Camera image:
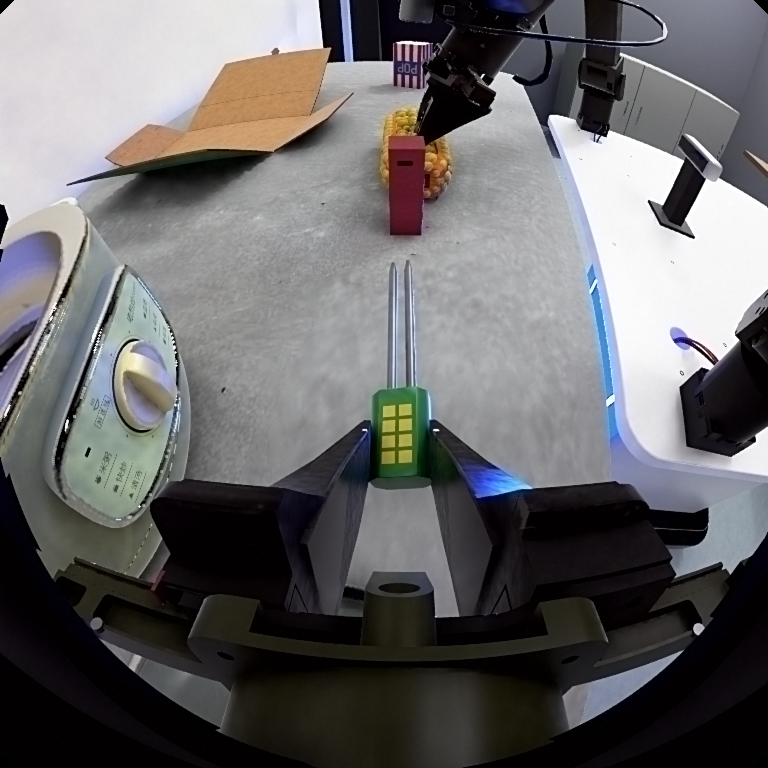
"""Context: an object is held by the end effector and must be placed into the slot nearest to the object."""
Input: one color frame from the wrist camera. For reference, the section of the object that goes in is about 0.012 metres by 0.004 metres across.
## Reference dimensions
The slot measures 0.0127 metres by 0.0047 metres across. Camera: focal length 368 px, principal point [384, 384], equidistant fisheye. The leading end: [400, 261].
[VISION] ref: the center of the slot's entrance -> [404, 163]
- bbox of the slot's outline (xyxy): [396, 160, 413, 166]
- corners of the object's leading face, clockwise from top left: [390, 261], [409, 258], [410, 262], [391, 265]
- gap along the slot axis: 118.0 mm
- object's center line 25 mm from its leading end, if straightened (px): [401, 295]
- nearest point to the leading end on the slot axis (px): [410, 259]
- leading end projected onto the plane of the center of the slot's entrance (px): [398, 165]

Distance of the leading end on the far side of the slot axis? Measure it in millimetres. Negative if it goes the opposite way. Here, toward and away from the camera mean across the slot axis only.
1.7

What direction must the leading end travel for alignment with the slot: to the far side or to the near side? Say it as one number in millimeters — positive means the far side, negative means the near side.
-1.7

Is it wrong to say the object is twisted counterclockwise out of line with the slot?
No

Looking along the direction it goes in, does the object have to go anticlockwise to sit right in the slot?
No

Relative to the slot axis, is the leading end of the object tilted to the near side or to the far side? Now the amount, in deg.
far side, 1 deg

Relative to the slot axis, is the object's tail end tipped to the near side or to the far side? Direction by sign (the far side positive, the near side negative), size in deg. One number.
-1

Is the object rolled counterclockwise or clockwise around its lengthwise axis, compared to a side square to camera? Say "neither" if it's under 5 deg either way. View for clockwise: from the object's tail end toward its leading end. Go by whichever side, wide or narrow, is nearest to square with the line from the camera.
counterclockwise

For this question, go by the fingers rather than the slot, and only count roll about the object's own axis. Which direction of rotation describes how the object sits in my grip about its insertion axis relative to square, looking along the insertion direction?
Counterclockwise

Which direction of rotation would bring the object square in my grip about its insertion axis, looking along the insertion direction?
Clockwise
